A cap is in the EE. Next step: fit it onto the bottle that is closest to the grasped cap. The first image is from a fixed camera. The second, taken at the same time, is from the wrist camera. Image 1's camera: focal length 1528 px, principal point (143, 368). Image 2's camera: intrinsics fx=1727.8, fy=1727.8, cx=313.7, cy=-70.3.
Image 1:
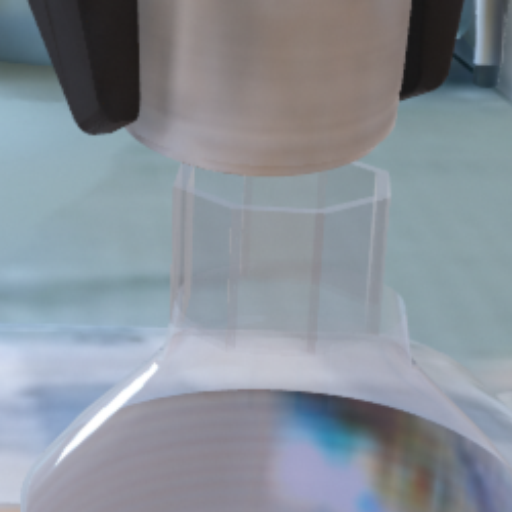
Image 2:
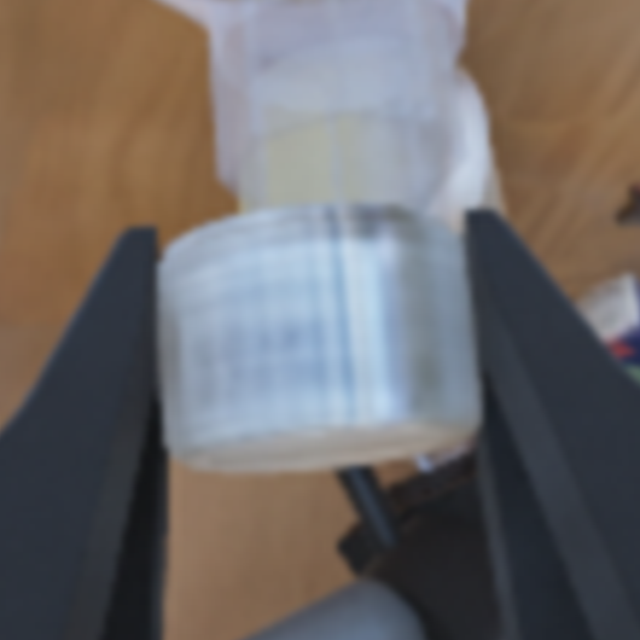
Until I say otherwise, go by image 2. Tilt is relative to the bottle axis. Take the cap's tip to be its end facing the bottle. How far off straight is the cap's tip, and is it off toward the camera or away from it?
9.6°, toward the camera

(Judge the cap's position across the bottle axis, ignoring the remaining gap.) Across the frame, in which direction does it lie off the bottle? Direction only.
left
